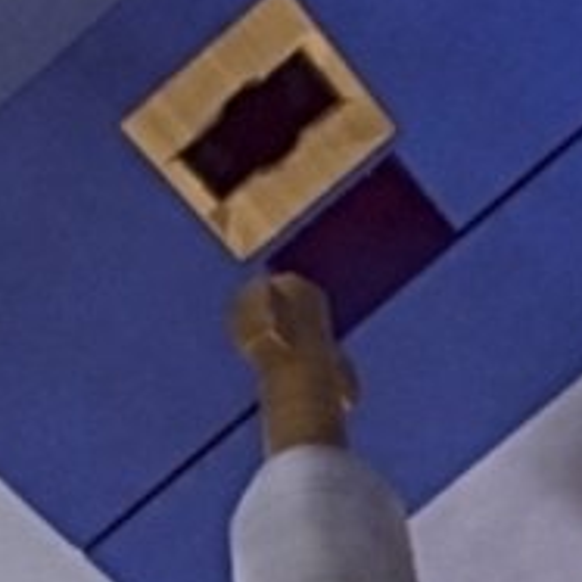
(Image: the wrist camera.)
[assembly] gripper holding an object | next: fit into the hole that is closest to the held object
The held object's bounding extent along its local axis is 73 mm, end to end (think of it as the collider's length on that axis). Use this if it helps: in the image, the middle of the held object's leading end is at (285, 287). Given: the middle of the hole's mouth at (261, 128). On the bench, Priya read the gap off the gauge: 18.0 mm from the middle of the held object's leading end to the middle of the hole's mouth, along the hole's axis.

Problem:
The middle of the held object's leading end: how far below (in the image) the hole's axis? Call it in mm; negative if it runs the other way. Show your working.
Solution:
Leading end at (285, 287), hole at (261, 128)
Gap along the axis ≈ 18.0 mm
Pushed straight in, it lands at (219, 198)
Its miss has a component of 65.4 px toward the bottom of the picture
Scale that way ≈ 11.0 px/mm
Offset = 65.4 / 11.0 = 5.9 mm
Answer: +5.9

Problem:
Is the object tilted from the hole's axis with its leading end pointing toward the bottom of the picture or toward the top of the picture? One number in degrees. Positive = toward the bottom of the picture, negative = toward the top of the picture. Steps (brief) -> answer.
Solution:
Leading end at (285, 287)
30 mm back along its center line: (320, 540)
If it were straight, that would be at (427, 479)
The difference has a component of 53.8 px toward the bottom of the picture
At about 12.6 px/mm, that's 53.8 / 12.6 = 4.3 mm
Its tail end leans asin(4.3 / 30) = 8° that way, so its leading end points toward the top of the picture
Answer: -8

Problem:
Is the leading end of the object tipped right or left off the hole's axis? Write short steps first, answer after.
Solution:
Leading end at (285, 287)
30 mm back along its center line: (320, 540)
If it were straight, that would be at (427, 479)
The difference has a component of 99.8 px left
At about 14.18 px/mm, that's 99.8 / 14.18 = 7.0 mm
Its tail end leans asin(7.0 / 30) = 13° that way, so its leading end points right
Answer: right

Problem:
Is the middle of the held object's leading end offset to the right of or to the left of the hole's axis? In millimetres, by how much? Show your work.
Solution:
Leading end at (285, 287), hole at (261, 128)
Gap along the axis ≈ 18.0 mm
Pushed straight in, it lands at (219, 198)
Its miss has a component of 42.4 px left
Scale that way ≈ 11.31 px/mm
Offset = 42.4 / 11.31 = 3.7 mm
Answer: left, 3.7 mm
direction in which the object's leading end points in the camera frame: [-0.05, -0.65, 0.76]
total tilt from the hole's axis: 16°
